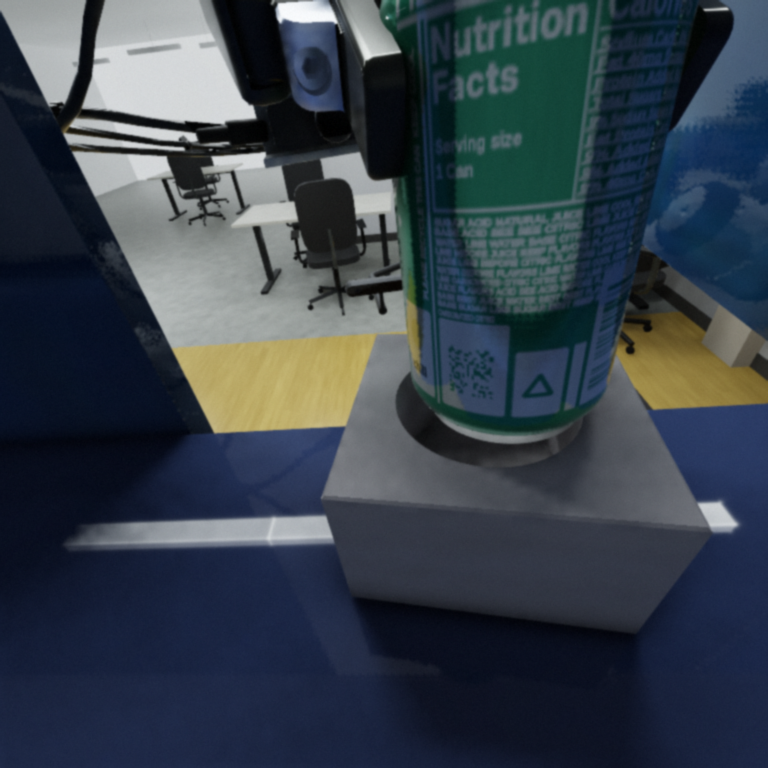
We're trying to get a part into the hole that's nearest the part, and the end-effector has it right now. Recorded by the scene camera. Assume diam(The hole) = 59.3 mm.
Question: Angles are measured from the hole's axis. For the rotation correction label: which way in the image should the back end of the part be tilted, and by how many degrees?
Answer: Right, 3°
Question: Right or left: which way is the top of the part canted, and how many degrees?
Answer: Left, 3 degrees
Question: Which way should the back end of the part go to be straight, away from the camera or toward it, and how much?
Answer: Toward the camera, 4 degrees.
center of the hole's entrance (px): (484, 397)
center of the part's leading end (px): (501, 395)
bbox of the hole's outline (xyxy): [396, 348, 583, 467]
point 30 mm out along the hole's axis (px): (491, 316)
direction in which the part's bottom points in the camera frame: [0.12, 0.83, 0.54]
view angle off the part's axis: 55°
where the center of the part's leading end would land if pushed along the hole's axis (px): (501, 399)
